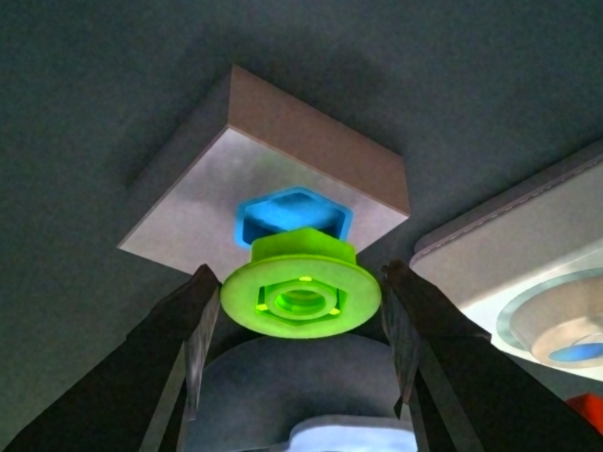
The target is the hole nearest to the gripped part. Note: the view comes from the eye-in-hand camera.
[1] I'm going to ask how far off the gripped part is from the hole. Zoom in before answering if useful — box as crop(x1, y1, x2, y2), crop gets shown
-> crop(180, 130, 430, 380)
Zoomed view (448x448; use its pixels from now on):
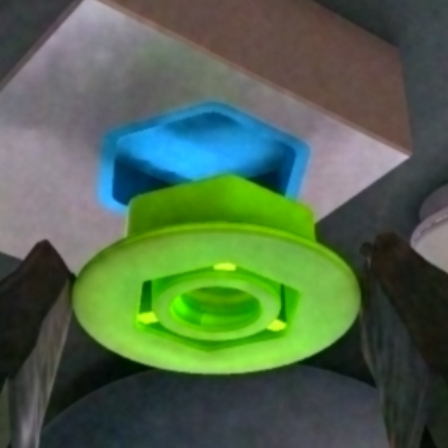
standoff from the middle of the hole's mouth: 1.1 cm
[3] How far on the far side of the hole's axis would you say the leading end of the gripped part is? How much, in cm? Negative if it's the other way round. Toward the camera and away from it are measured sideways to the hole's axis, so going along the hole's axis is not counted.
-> -0.3
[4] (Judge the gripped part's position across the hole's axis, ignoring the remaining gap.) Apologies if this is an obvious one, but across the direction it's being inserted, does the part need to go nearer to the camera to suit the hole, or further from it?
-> further
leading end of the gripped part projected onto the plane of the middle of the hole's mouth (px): (215, 163)
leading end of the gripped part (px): (216, 231)
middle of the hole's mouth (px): (202, 175)
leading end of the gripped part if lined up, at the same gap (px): (202, 243)
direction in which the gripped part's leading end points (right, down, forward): [0.00, -0.81, 0.59]
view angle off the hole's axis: 53°
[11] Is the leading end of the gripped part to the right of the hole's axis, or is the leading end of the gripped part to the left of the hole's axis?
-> right
